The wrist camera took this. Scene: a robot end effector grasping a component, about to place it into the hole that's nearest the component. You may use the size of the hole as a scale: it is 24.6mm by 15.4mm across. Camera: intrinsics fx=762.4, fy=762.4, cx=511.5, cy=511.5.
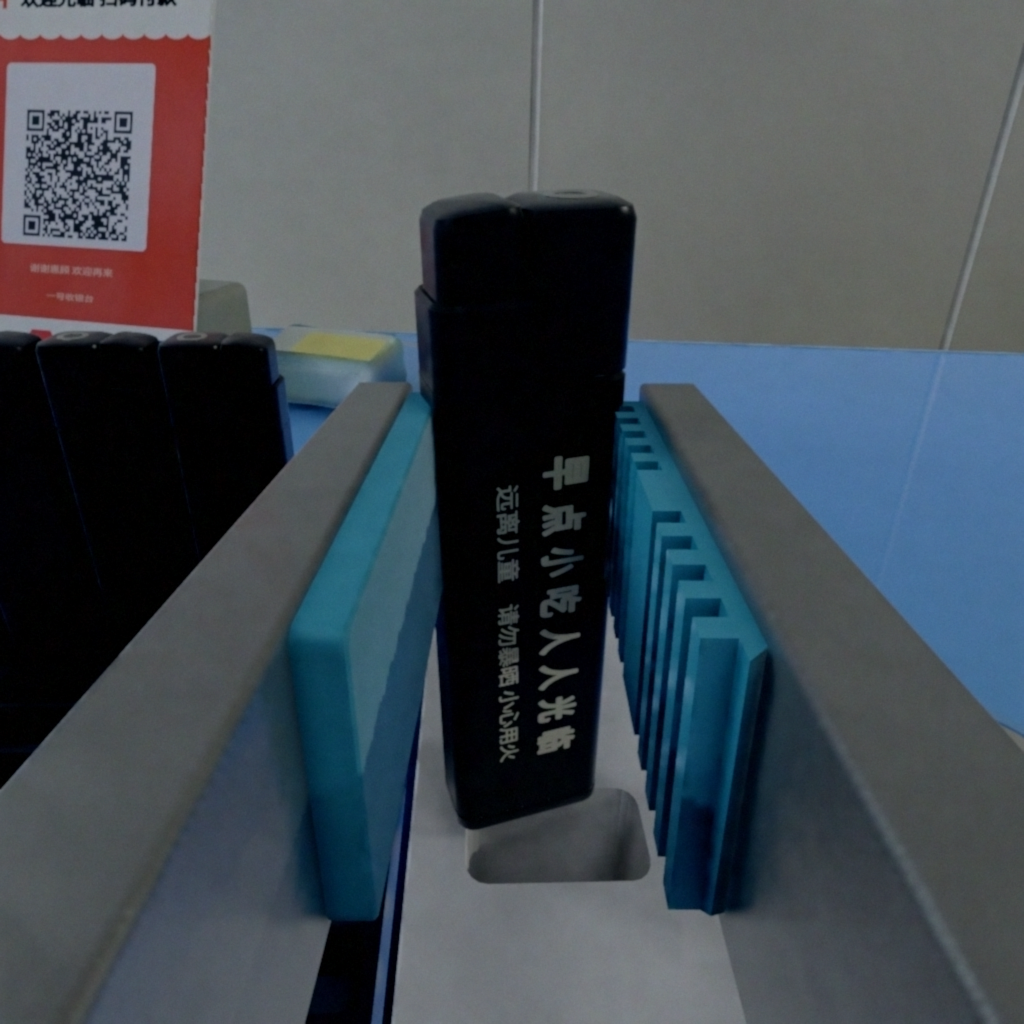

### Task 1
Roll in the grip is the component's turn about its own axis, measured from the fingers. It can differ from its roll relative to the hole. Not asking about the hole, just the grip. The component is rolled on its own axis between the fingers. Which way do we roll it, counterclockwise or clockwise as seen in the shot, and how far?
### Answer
Clockwise, 19°
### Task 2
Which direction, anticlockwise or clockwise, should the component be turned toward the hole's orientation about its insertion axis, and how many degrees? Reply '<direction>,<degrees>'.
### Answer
clockwise,16
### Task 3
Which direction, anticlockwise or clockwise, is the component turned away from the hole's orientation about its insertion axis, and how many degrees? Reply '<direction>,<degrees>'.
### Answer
anticlockwise,16
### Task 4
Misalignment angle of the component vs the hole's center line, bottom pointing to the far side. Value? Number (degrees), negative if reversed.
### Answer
2
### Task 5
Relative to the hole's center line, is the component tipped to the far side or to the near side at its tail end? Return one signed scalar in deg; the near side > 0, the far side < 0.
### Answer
2
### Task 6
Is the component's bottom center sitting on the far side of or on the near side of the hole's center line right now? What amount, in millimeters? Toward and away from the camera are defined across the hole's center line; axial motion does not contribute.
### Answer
5 mm to the far side
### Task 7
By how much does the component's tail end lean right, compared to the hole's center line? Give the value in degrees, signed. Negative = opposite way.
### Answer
-1
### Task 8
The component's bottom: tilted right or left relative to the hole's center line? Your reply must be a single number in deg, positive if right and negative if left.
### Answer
1
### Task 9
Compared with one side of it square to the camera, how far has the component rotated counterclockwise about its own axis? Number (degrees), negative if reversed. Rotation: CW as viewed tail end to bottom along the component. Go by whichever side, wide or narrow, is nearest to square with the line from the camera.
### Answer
18
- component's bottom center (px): (519, 787)
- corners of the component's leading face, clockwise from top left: (441, 776), (571, 743), (600, 800), (460, 838)
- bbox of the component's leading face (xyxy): [441, 743, 600, 838]
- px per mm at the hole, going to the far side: 6.1
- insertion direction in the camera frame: [-0.02, 0.89, 0.46]
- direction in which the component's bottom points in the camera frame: [0.00, 0.87, 0.50]
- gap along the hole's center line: 2 mm
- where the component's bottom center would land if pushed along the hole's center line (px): (519, 799)
